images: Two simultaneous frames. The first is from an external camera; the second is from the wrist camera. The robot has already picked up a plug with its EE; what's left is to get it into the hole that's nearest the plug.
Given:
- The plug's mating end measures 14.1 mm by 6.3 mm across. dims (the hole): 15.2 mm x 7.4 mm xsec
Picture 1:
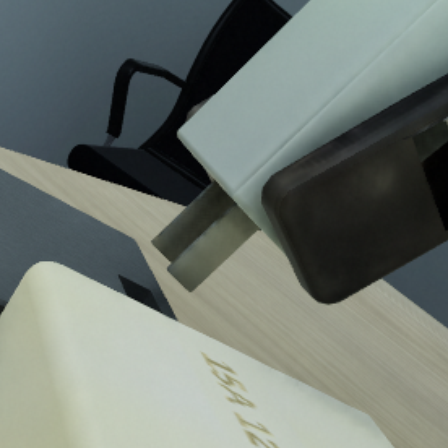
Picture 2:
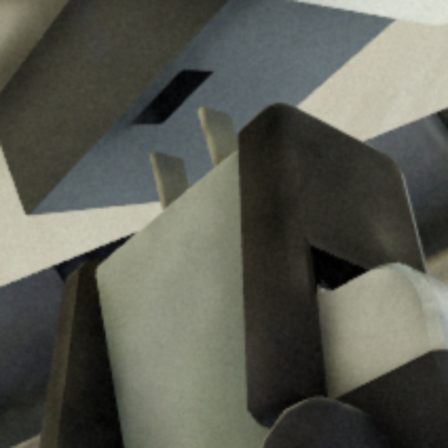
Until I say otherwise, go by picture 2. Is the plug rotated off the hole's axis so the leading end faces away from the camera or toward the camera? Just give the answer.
Away

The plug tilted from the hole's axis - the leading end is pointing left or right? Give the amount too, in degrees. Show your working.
Leading end at (189, 134)
30 mm back along its center line: (236, 315)
If it were straight, that would be at (277, 310)
The difference has a component of 38.0 px left
At about 7.3 px/mm, that's 38.0 / 7.3 = 5.2 mm
Its back end leans asin(5.2 / 30) = 10° that way, so its leading end points right
Answer: Right, 10 degrees

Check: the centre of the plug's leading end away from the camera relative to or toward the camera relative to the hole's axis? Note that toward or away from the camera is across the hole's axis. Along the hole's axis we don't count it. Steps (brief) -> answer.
Picture 2: leading end at (189, 134), hole at (171, 98)
Picture 1: leading end at (169, 267), hole at (142, 299)
Let g be the gap along the axis, d the offset away from picture 2's camera, and s the offset to the right in picture 2
s ≈ 0.0 mm
In picture 2 it looks 6.4 mm out along the axis: 0.9 g + 0.44 d = 6.4
In picture 1 it looks 0.9 mm across the axis (right is positive): -0.96 d - 0.26 s = 0.9
Solving: g = 7.6 mm, d = -0.9 mm
Answer: Toward

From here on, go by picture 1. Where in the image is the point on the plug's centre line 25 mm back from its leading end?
(278, 164)

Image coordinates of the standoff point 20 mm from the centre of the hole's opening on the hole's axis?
(205, 203)

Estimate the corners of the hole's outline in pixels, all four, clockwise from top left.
(116, 273), (150, 290), (169, 327), (133, 309)

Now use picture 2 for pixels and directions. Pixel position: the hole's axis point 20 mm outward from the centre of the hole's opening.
(224, 204)

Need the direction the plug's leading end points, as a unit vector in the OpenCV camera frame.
[-0.20, -0.76, 0.61]

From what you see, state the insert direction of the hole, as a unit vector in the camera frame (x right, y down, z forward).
[-0.40, -0.79, 0.45]

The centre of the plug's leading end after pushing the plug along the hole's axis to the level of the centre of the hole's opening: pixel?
(170, 96)

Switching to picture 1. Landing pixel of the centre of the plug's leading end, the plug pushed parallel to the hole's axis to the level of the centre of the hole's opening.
(146, 302)
